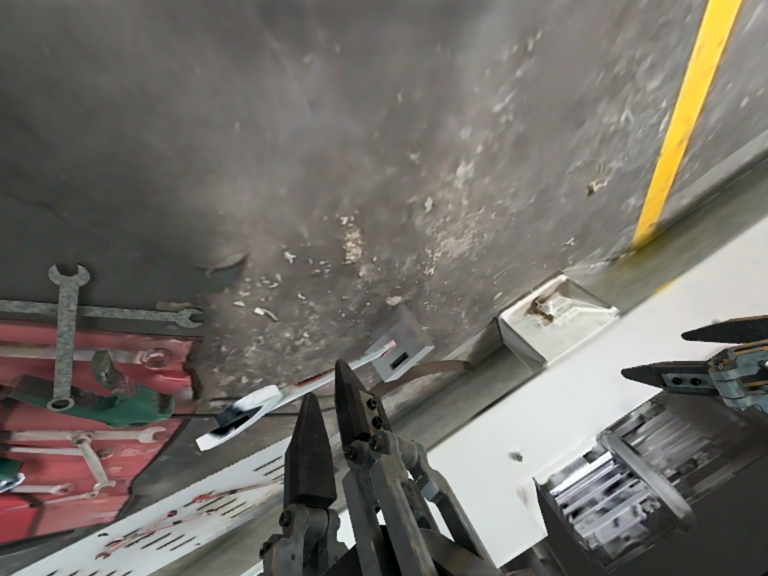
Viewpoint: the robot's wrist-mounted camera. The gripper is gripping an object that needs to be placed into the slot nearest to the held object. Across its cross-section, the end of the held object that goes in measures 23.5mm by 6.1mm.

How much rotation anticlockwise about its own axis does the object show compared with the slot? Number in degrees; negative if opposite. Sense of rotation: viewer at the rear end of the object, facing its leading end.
0
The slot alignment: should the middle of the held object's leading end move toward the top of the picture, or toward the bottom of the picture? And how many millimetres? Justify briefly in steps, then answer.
Leading end at [389, 347], slot at [399, 361]
Gap along the axis ≈ 35.2 mm
Pushed straight in, it lands at [401, 347]
Its miss has a component of 13.0 px toward the top of the picture
Scale that way ≈ 0.84 px/mm
Offset = 13.0 / 0.84 = 15.5 mm
So: down, 15.5 mm
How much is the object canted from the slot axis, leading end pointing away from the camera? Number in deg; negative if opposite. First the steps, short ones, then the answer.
Leading end at [389, 347]
50 mm back along its center line: [374, 355]
If it were straight, that would be at [367, 348]
The difference has a component of 5.9 px nearer to the camera
At about 0.93 px/mm, that's 5.9 / 0.93 = 6.3 mm
Its rear end leans asin(6.3 / 50) = 7° that way, so its leading end points further from the camera
So: 7
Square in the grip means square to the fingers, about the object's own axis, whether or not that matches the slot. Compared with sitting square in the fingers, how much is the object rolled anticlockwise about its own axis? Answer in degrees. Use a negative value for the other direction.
-5
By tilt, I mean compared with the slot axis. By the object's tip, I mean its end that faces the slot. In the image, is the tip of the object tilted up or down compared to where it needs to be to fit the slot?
up
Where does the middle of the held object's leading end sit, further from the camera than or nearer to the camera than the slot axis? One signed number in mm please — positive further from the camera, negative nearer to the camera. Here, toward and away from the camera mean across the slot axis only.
-4.5
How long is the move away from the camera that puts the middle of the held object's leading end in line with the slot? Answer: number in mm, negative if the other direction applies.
4.5
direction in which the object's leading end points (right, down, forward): [0.30, 0.08, 0.95]
